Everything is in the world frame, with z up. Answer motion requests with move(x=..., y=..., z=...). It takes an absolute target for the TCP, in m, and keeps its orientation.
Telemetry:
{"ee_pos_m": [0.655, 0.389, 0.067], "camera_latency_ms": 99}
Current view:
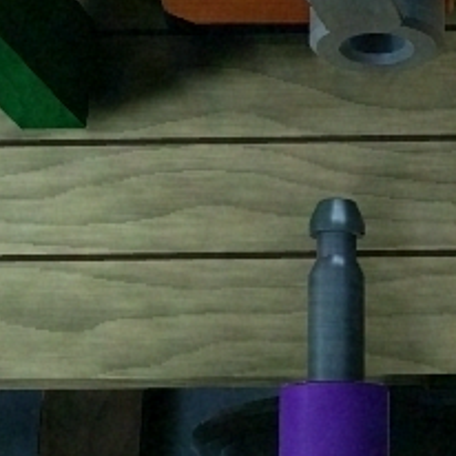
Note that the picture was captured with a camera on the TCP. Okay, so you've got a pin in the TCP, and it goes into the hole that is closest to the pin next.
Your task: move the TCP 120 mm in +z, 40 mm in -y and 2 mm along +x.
move(x=0.657, y=0.349, z=0.187)

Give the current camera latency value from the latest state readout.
99 ms
